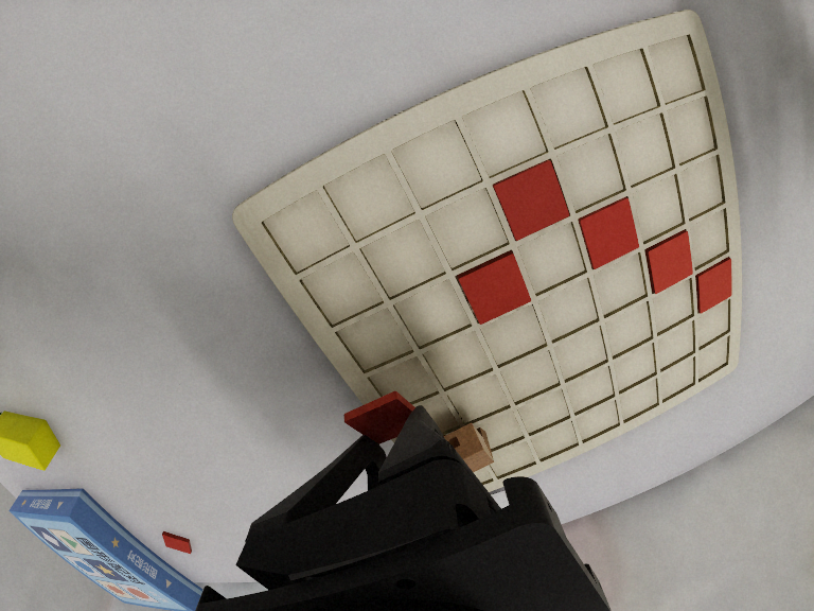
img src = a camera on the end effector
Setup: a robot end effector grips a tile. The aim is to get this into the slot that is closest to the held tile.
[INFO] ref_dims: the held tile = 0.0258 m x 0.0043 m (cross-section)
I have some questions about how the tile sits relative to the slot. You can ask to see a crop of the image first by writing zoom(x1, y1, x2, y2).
zoom(330, 350, 480, 500)
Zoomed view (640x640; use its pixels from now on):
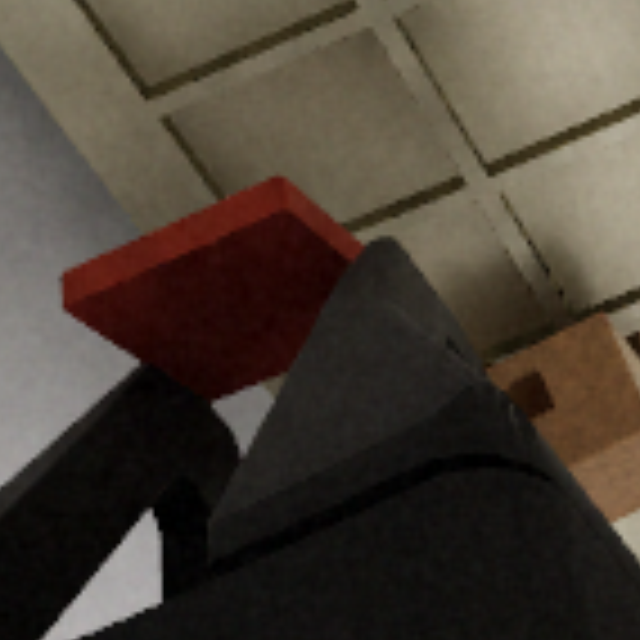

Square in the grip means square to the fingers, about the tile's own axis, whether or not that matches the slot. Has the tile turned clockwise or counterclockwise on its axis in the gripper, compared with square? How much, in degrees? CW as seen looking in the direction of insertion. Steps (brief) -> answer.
Across its leading end, its midline runs from (204, 389) to (414, 301)
Square in the fingers, that would run from (205, 399) to (411, 291)
So it's rolled about 6° clockwise
So: clockwise, 6°

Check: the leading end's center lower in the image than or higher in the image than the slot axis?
higher

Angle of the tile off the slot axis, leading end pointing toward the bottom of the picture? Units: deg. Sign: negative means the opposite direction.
4

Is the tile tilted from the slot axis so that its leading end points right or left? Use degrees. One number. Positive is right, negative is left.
7

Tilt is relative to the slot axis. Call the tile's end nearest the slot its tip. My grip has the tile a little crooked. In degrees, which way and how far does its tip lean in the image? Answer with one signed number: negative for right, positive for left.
-7°

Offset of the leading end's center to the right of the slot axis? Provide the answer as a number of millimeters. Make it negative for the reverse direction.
-5.1

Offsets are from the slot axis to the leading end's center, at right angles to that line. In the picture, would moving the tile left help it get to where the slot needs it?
No

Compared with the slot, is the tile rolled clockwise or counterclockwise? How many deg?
clockwise, 7°

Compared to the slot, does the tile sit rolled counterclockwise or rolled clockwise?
clockwise

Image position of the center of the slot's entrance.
(443, 438)

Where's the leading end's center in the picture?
(306, 346)

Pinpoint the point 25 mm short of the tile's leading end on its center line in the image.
(172, 246)

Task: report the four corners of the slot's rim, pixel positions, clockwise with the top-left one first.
(335, 466), (538, 368), (555, 408), (349, 505)

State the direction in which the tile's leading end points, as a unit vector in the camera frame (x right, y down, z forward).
[0.50, 0.59, 0.63]

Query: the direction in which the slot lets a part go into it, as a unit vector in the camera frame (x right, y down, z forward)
[0.39, 0.57, 0.72]

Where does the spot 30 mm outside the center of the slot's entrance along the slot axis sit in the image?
(345, 356)

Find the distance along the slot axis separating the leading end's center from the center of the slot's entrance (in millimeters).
28.3 mm

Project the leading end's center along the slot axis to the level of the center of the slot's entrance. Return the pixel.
(402, 425)

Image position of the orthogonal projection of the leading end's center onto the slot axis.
(351, 361)
